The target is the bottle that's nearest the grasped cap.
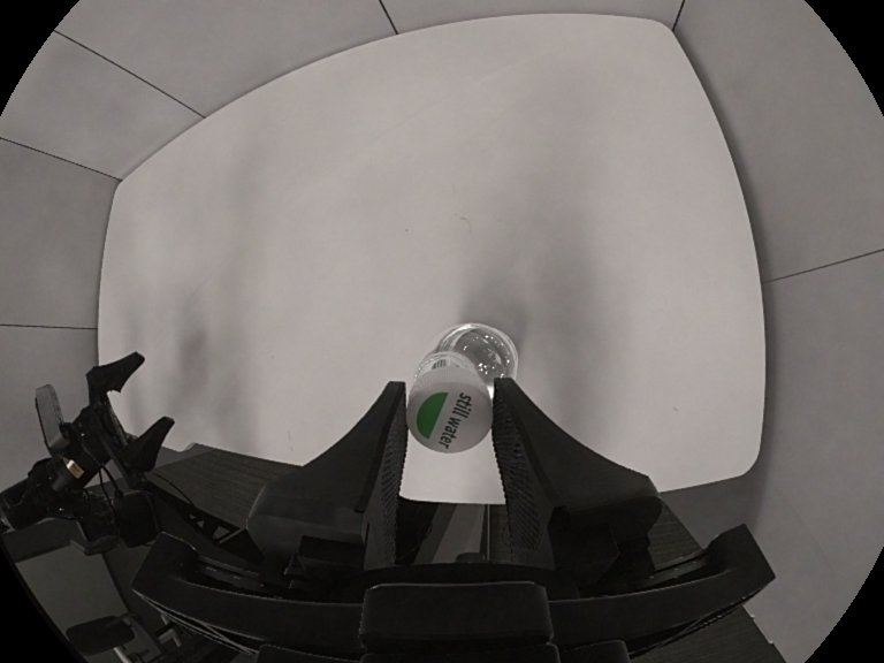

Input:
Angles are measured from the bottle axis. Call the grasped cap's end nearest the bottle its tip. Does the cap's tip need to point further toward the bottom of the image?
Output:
Yes
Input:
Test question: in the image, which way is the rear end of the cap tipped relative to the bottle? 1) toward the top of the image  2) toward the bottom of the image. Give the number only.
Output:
2
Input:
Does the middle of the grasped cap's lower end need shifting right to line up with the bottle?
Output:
no
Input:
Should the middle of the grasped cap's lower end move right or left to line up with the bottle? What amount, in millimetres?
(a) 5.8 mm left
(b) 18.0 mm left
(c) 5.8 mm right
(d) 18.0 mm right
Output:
a
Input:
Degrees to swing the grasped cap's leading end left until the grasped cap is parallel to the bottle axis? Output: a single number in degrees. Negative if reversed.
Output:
-11
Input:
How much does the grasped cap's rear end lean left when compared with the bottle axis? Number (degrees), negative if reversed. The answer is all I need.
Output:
-11
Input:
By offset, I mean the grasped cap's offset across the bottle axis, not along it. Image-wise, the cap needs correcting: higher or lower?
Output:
Higher
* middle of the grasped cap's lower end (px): (449, 403)
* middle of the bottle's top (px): (441, 385)
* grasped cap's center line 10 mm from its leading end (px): (449, 417)
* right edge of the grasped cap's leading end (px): (490, 400)
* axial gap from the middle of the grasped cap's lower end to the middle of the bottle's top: 11.1 mm
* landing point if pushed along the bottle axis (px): (454, 398)
